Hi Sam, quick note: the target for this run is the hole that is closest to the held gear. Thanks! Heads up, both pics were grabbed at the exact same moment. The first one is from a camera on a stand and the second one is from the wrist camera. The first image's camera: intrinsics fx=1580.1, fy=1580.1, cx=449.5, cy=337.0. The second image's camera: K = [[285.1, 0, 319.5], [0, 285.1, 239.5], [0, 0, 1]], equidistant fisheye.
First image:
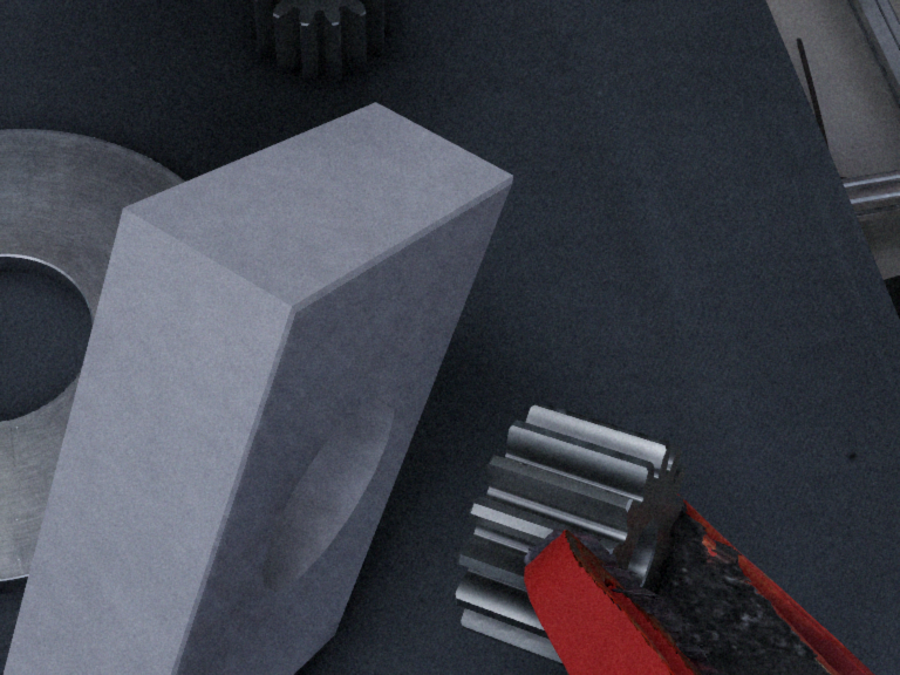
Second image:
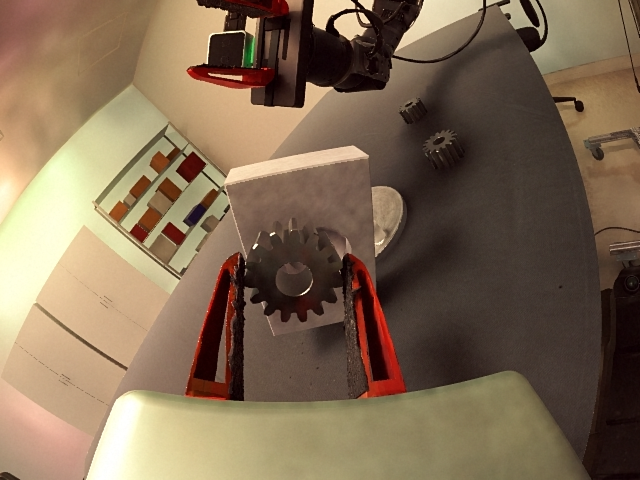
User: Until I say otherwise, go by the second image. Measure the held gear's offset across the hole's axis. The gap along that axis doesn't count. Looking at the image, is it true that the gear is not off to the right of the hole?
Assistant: Yes

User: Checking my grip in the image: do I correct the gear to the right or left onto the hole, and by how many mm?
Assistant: Right, 14 mm

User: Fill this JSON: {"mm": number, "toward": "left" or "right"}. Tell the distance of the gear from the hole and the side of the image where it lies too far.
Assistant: {"mm": 14, "toward": "left"}

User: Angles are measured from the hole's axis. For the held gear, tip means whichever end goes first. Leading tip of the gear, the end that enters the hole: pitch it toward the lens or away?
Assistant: Toward the lens

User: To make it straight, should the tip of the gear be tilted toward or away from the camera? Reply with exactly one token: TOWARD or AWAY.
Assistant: TOWARD

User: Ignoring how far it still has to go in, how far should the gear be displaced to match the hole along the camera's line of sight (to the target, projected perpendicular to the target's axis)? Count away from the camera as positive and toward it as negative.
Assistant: +28 mm

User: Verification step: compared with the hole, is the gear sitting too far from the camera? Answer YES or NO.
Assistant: NO

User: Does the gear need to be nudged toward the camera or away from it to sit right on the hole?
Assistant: Away from it
